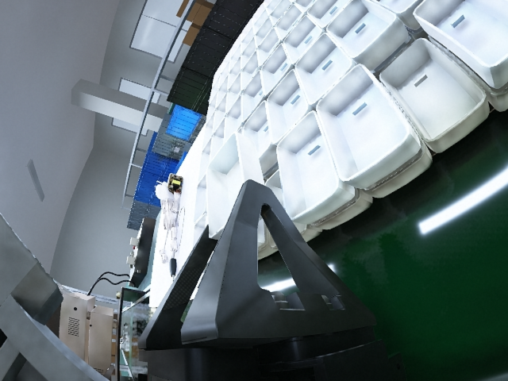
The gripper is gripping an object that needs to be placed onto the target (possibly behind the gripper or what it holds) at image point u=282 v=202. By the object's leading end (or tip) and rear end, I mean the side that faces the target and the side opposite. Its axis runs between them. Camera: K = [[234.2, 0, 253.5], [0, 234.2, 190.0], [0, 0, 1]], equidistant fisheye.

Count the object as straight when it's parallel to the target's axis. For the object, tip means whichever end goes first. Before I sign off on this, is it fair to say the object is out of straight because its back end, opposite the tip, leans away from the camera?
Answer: No
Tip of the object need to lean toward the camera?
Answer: Yes
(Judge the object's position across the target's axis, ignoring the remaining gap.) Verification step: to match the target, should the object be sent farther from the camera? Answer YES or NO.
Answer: YES
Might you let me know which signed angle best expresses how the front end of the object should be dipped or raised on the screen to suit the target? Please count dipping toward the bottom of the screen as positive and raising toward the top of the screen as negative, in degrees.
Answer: -2°
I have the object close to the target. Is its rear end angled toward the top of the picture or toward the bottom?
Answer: Top
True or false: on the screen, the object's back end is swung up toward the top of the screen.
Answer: True
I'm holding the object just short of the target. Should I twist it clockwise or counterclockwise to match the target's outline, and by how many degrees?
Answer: Clockwise, 8 degrees.
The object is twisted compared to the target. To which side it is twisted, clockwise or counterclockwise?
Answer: Counterclockwise
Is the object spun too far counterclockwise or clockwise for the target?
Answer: Counterclockwise
